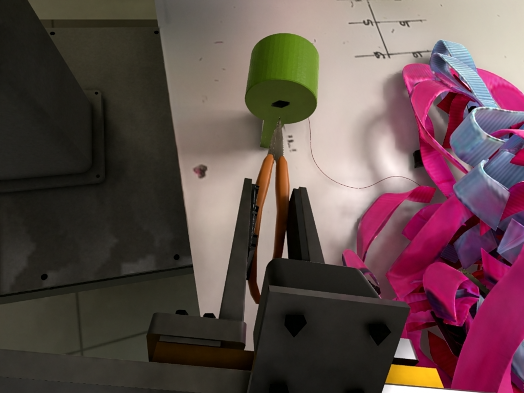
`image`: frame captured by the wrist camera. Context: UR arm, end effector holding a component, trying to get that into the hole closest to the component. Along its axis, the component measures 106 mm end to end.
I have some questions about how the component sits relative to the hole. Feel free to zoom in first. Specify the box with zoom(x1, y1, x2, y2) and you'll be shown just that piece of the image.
zoom(240, 60, 340, 160)
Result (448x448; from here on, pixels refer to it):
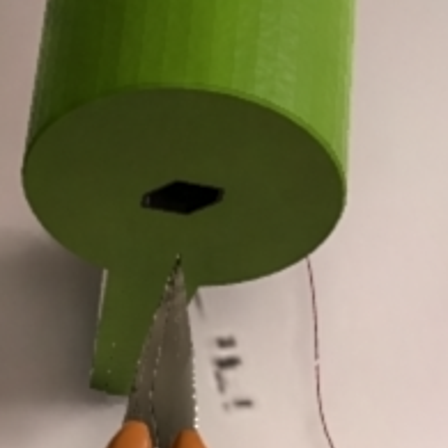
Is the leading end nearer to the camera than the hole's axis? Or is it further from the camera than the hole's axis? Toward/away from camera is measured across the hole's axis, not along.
nearer
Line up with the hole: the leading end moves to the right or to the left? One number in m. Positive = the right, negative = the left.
-0.0002
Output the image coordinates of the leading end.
[177, 257]
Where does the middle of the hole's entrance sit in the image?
[182, 197]
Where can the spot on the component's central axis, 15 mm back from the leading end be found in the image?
[167, 356]
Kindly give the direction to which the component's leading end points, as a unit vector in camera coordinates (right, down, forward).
[0.11, -0.94, 0.32]
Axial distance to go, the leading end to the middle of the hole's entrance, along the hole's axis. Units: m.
0.0118 m
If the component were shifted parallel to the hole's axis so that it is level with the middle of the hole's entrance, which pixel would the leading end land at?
[185, 183]
